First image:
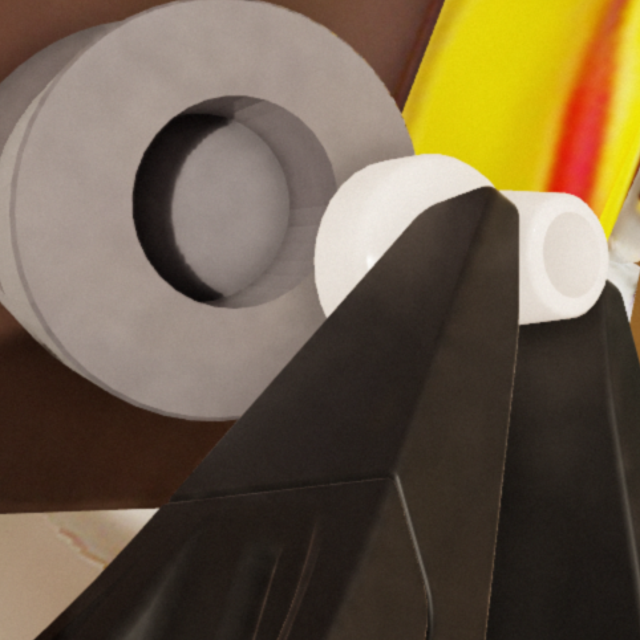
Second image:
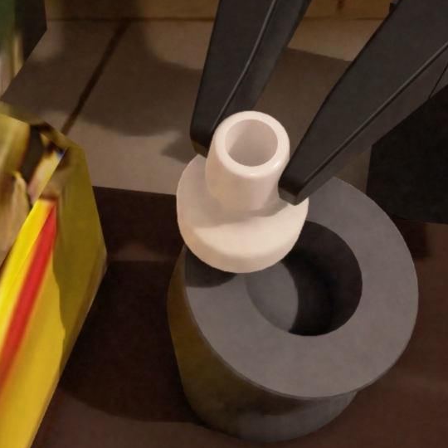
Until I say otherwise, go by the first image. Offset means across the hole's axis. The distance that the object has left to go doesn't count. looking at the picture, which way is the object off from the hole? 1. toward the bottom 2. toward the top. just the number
1

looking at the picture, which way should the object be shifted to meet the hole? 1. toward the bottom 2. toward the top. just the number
2

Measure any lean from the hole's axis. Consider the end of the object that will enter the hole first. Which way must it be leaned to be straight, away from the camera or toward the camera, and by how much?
Away from the camera, 10°

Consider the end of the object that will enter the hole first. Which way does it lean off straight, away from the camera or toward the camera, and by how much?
Toward the camera, 10°

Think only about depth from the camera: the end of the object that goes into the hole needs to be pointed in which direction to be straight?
Away from the camera

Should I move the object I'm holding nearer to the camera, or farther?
I should move it nearer.
